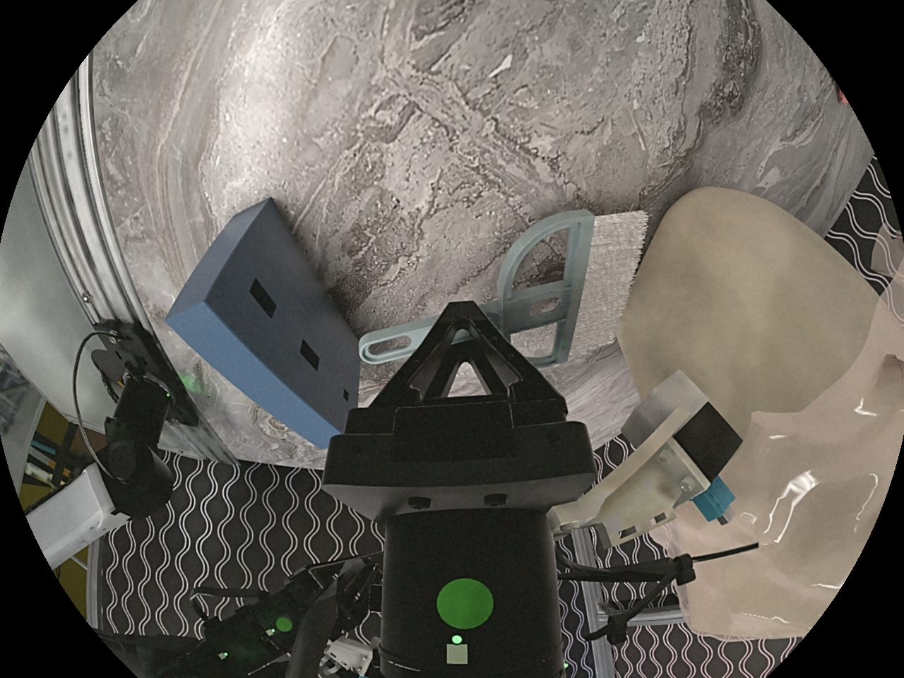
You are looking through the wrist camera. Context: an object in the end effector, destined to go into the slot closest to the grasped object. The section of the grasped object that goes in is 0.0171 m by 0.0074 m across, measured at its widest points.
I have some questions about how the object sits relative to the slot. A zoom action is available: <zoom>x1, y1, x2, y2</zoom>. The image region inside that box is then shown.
<zoom>260, 290, 450, 480</zoom>
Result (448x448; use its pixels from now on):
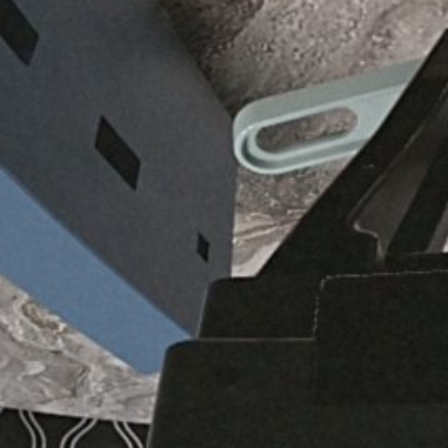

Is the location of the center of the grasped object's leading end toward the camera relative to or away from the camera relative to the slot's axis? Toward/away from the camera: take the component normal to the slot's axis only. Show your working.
Leading end at (235, 146), slot at (118, 154)
Gap along the axis ≈ 31.8 mm
Pushed straight in, it lands at (115, 173)
Its miss has a component of 7.5 px toward the camera
Scale that way ≈ 2.08 px/mm
Offset = 7.5 / 2.08 = 3.6 mm
So: Toward

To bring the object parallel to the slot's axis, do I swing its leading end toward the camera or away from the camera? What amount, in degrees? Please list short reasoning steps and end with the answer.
If it were straight, the object would be seen about 69° from end-on
It's seen about 77° from end-on
Its rear end leans 77 - 69 = 8° away from the camera, so its leading end points toward the camera
So: Away, 8°

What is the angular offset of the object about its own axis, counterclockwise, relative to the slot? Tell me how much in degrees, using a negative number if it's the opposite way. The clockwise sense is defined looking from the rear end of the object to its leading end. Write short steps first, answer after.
Across its leading end, its midline runs from (228, 131) to (242, 160)
Matched to the slot, that would run from (228, 133) to (242, 159)
So it's rolled about 4° clockwise
So: -4

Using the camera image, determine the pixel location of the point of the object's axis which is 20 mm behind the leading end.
(322, 124)

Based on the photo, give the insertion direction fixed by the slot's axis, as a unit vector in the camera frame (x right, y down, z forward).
[-0.97, 0.21, 0.08]

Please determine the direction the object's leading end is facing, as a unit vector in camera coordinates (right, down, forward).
[-0.97, 0.24, -0.06]

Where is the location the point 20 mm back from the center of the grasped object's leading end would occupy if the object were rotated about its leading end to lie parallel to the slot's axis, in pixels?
(320, 127)

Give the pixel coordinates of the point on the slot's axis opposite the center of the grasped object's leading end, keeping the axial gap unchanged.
(237, 126)

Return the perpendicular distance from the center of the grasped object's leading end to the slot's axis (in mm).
5.5 mm
